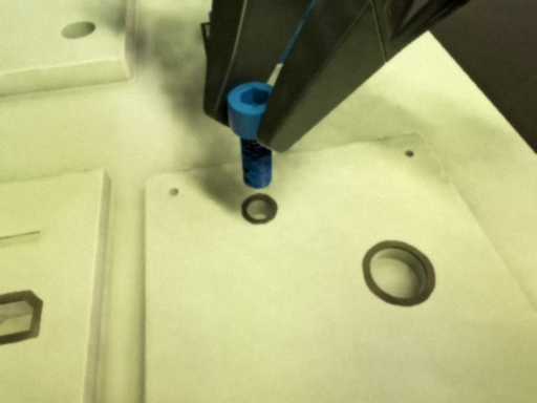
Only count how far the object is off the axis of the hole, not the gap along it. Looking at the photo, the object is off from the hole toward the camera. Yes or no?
Yes
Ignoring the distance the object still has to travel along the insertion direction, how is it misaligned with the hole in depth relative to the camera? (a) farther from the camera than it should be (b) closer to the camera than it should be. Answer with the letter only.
b
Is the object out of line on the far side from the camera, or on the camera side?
On the camera side, 3.8 mm.
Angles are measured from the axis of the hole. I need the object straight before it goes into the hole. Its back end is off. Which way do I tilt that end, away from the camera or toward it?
Toward the camera.
